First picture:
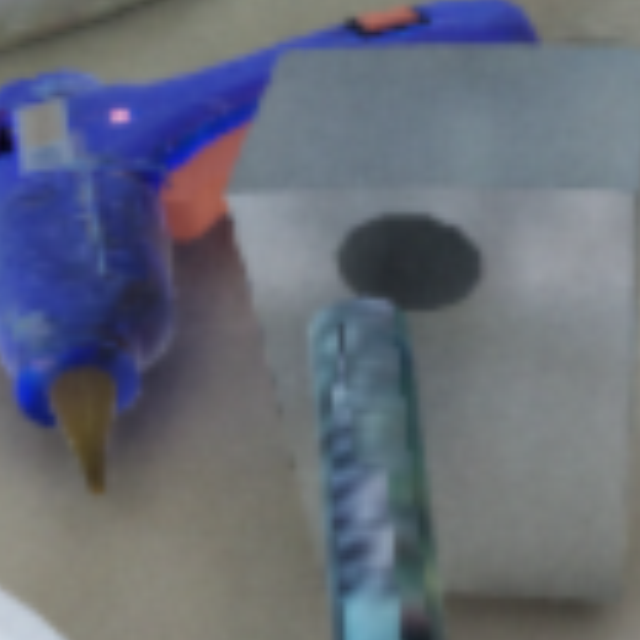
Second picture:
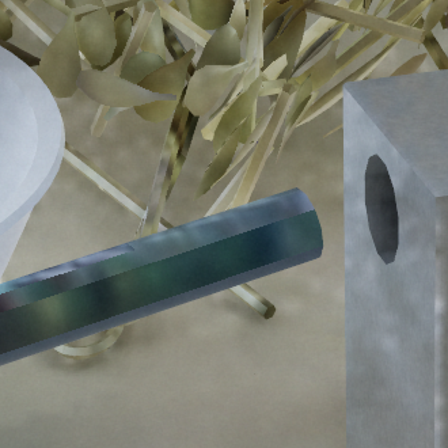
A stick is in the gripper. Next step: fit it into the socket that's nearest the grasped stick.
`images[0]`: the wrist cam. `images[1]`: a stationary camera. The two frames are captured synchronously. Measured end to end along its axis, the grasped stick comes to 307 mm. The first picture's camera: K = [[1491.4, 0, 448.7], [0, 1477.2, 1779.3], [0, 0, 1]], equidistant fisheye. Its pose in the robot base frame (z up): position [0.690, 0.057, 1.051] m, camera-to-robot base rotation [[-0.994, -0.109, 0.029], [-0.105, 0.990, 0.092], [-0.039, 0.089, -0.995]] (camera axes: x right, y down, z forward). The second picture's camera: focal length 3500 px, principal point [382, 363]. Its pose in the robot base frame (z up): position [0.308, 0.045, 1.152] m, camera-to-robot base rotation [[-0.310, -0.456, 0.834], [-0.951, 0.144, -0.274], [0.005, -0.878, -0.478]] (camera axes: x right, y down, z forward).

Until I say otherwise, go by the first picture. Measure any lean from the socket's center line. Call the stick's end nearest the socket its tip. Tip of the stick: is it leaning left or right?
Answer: Left.
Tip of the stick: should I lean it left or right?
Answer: Right.
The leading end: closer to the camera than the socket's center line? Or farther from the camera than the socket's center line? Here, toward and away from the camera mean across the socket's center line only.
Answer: farther
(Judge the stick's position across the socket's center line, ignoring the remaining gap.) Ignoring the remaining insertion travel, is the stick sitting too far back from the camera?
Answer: Yes.
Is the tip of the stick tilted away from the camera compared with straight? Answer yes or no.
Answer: no
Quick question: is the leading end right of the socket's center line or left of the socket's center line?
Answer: left
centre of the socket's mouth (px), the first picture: [409, 264]
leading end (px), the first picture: [359, 329]
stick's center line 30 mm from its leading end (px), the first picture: [378, 525]
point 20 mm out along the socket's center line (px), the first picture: [384, 369]
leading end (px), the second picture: [305, 223]
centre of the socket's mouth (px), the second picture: [381, 209]
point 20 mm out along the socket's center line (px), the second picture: [239, 228]
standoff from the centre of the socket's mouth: 9.5 mm
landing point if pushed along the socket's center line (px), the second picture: [372, 214]
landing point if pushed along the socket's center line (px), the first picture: [371, 281]
